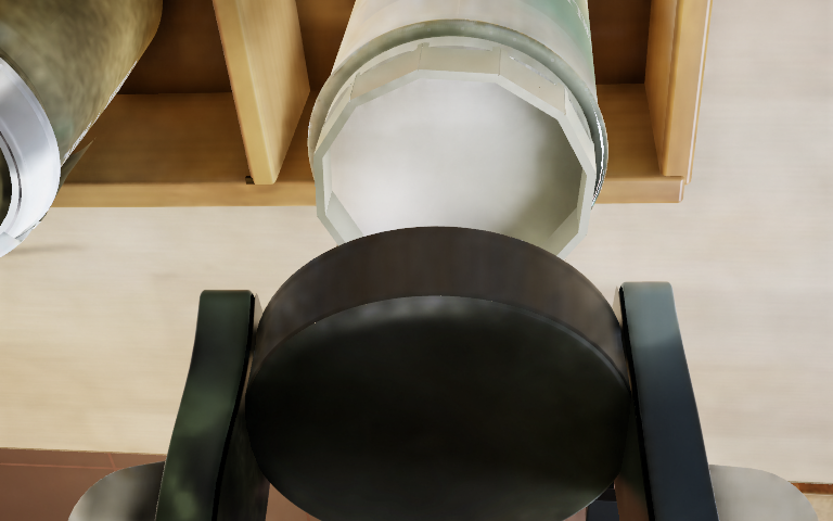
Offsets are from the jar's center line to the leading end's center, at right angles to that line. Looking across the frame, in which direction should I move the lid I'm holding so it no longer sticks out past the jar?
To the left.

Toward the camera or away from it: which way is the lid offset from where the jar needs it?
Away

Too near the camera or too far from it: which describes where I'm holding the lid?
Too far from it.

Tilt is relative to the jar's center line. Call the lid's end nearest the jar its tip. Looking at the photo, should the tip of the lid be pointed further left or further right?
It should be pointed further right.

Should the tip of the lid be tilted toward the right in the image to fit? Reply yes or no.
yes

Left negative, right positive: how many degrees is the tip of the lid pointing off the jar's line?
-4°
